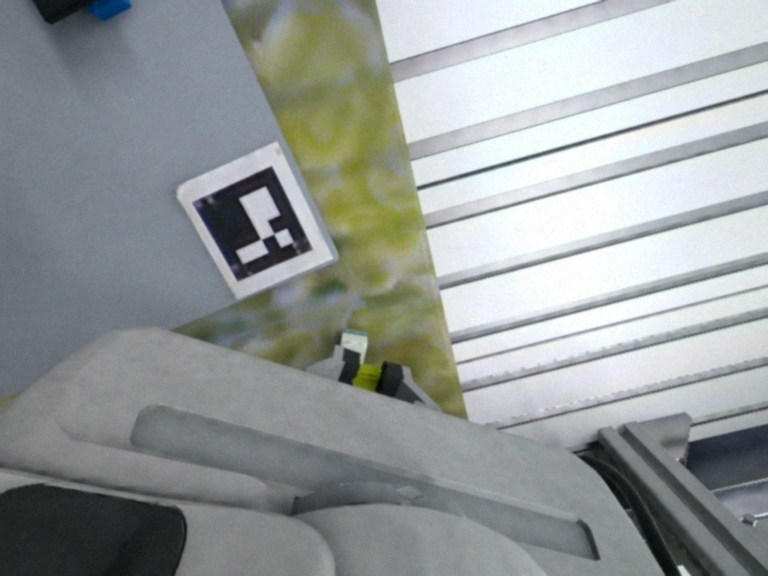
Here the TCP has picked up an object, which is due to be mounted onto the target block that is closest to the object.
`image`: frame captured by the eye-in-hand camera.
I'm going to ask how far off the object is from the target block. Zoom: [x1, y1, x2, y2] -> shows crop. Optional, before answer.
[300, 310, 400, 410]
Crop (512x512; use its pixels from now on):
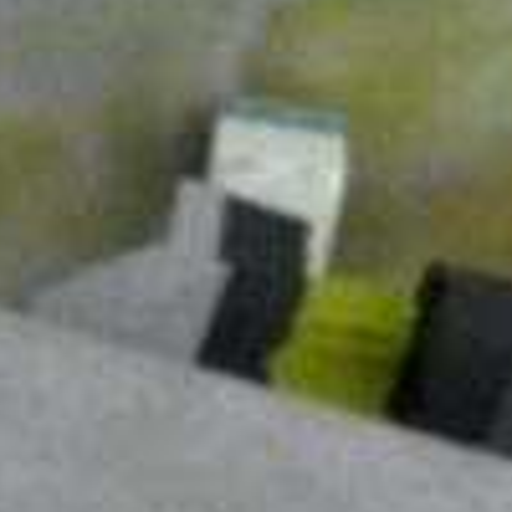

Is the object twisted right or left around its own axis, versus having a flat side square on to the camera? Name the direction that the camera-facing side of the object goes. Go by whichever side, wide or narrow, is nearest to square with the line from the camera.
right

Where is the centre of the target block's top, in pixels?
(260, 257)

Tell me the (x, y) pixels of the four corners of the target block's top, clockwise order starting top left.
(218, 168), (333, 187), (301, 343), (189, 326)

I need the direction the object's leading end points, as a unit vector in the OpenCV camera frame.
[-0.04, -0.32, 0.95]

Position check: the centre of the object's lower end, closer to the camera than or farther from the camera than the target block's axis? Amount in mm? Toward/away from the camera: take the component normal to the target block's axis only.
0.1 mm farther

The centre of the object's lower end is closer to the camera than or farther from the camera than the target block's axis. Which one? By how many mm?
0.1 mm farther

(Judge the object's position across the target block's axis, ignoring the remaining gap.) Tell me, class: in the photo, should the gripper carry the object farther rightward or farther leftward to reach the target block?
It should carry it farther leftward.

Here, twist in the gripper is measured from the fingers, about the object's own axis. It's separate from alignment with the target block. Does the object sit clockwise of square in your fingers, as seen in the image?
No

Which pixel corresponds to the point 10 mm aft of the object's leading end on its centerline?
(323, 390)

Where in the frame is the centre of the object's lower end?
(324, 338)

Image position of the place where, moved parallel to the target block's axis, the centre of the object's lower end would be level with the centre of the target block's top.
(327, 261)

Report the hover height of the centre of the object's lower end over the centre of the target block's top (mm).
16.4
